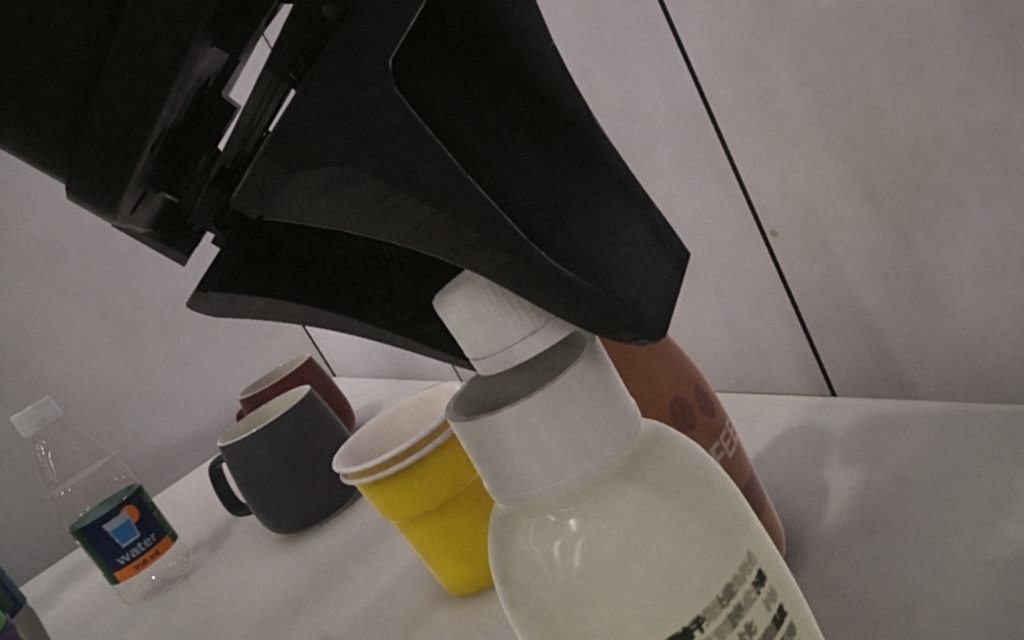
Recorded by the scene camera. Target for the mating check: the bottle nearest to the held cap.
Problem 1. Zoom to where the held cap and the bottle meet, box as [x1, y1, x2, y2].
[340, 110, 730, 500]
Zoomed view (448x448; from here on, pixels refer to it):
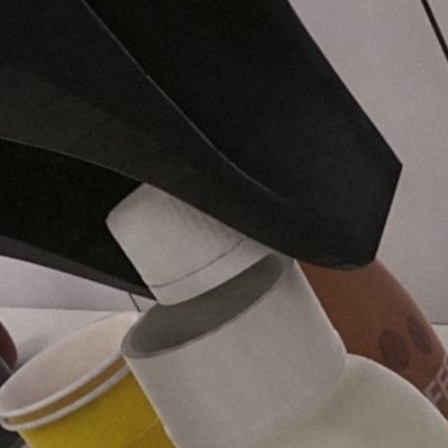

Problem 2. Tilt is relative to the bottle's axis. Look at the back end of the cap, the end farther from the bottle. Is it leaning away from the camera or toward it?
Away

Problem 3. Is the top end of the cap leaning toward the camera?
No

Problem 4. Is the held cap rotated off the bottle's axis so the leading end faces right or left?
right

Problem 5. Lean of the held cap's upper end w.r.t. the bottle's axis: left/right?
left

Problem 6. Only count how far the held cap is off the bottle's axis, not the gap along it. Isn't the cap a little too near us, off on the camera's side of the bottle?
No
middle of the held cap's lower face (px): [249, 237]
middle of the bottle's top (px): [205, 301]
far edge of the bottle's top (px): [196, 276]
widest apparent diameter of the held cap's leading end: 222 px
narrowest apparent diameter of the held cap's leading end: 43 px
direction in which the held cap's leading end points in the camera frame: [0.57, 0.81, 0.16]
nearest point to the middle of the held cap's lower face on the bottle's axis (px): [194, 280]
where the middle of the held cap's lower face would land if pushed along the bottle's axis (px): [260, 257]
